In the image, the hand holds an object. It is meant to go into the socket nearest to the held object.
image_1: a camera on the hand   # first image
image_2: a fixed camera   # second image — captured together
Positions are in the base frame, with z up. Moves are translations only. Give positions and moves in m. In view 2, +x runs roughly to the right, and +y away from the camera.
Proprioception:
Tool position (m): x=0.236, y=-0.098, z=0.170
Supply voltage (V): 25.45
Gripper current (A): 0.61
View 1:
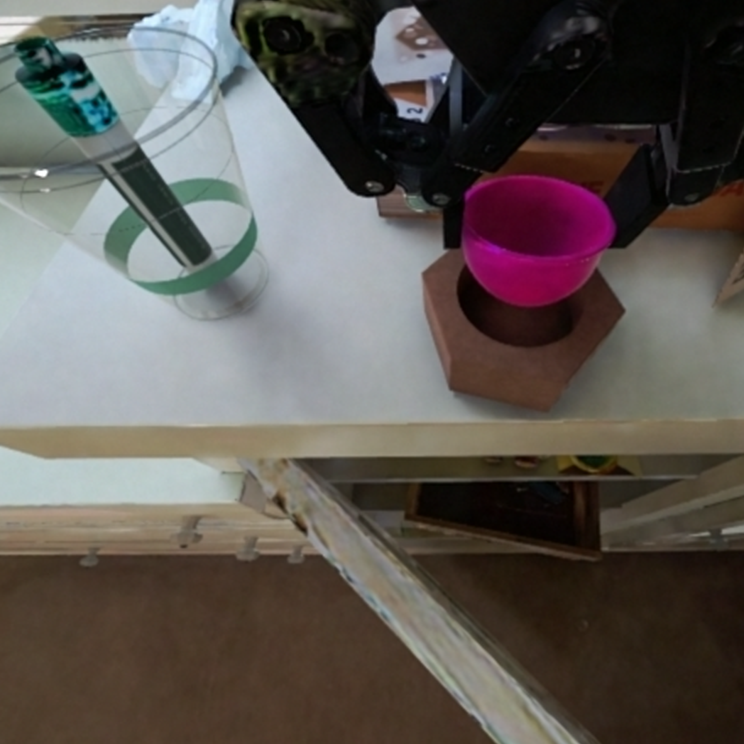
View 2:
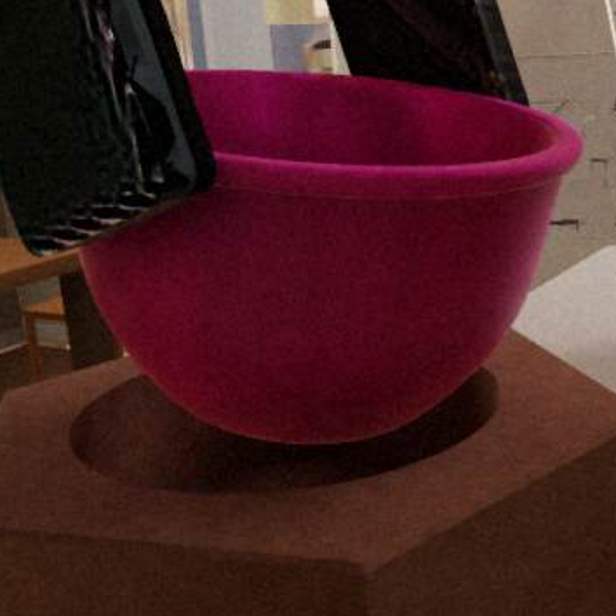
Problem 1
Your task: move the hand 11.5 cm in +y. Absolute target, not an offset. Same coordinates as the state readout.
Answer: x=0.236, y=0.017, z=0.170
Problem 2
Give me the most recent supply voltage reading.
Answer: 25.45 V
